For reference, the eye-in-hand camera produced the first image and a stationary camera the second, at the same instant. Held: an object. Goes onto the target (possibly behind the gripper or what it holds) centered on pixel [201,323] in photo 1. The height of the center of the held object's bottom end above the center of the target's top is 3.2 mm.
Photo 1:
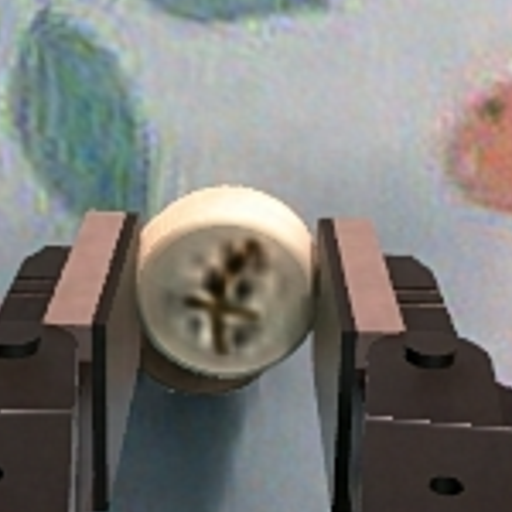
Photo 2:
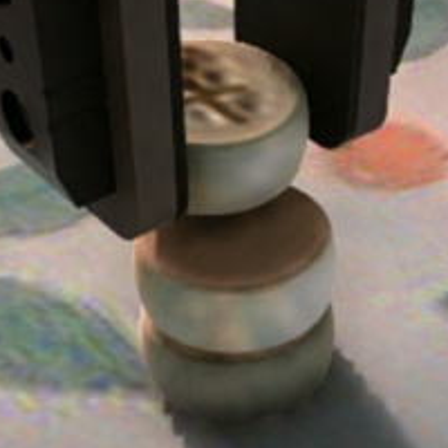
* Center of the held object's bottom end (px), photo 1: (228, 264)
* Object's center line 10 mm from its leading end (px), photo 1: (226, 300)
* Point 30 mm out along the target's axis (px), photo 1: (186, 432)
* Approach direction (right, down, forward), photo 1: [0.03, -0.27, 0.96]
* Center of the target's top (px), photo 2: (233, 227)
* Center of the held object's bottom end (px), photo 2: (205, 157)
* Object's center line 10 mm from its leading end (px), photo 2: (206, 89)
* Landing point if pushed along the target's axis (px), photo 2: (206, 178)
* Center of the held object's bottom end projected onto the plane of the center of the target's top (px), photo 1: (229, 255)

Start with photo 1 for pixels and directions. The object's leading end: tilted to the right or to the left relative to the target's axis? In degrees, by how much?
1 degree left

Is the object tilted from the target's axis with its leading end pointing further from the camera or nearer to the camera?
Nearer

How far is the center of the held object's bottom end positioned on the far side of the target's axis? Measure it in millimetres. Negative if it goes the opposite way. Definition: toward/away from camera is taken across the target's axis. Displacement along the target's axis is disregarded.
-11

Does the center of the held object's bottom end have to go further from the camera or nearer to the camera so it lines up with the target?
Further

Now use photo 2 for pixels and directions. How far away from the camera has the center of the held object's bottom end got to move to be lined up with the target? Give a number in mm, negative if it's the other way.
-10
